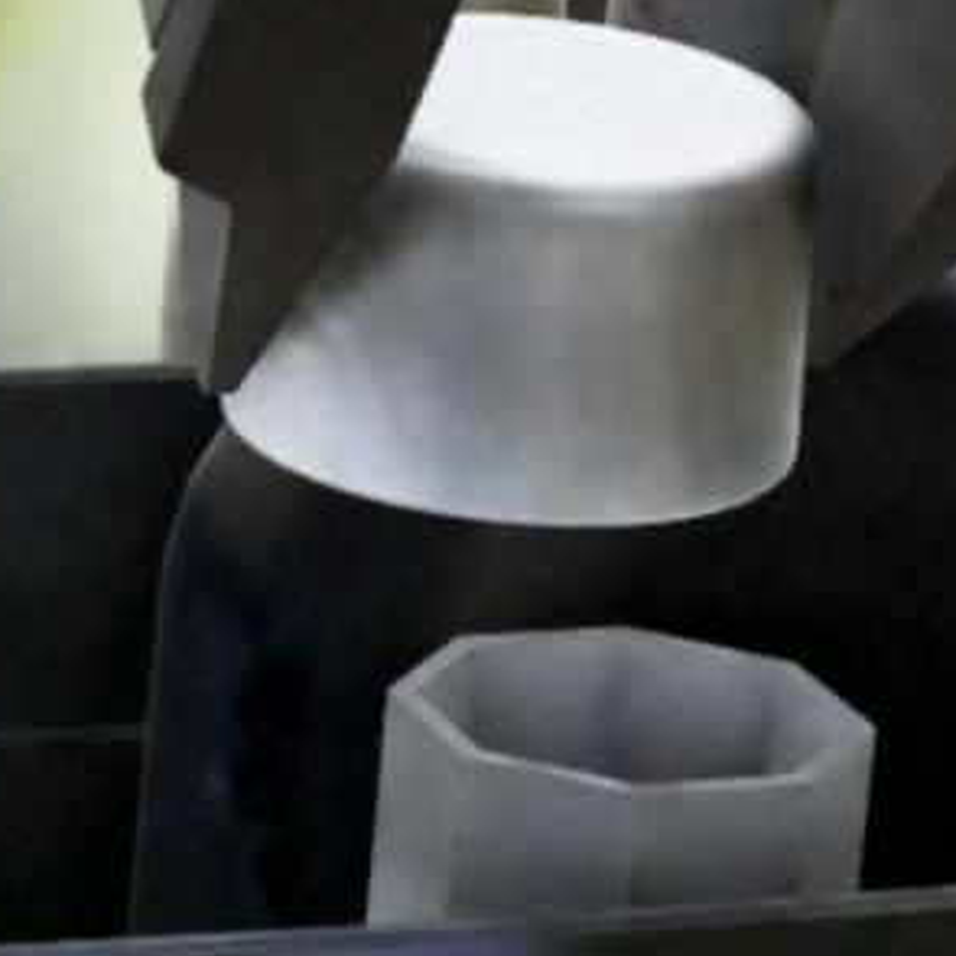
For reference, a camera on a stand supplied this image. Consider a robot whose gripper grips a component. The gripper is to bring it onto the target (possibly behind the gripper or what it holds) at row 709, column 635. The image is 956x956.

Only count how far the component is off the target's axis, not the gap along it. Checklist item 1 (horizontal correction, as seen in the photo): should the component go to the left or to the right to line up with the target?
Right

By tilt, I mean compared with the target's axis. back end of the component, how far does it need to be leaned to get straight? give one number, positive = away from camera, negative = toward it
+2°

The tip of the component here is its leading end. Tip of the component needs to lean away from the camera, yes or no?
No

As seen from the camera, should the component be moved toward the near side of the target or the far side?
far
